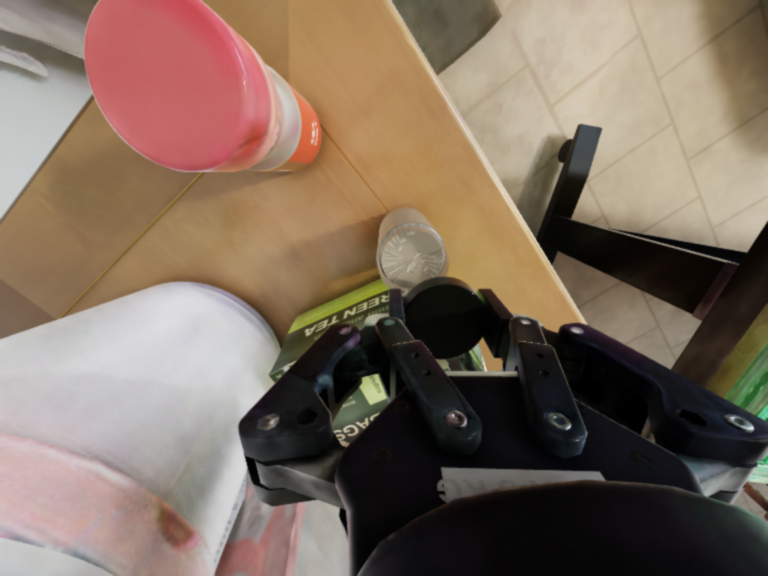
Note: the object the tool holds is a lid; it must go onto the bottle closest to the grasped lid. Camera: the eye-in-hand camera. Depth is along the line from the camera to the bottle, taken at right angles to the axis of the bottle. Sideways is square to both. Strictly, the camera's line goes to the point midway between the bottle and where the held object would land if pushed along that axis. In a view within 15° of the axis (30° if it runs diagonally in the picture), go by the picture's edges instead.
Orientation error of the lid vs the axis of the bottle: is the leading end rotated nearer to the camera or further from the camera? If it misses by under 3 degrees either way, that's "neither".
neither
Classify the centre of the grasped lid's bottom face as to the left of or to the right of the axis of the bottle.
right
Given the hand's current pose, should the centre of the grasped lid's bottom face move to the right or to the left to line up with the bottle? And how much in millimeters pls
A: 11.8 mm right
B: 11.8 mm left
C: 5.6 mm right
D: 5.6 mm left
D
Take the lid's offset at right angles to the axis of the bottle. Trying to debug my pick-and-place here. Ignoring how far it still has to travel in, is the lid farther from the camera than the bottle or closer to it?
Farther
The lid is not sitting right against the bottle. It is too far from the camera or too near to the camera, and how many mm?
Too far from the camera, by 28.6 mm.
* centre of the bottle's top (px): (412, 259)
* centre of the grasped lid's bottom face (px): (440, 313)
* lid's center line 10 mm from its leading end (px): (443, 322)
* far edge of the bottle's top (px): (421, 286)
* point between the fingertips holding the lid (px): (438, 303)
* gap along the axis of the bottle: 22.1 mm
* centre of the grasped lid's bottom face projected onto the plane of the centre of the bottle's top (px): (434, 297)
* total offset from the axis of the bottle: 29.1 mm
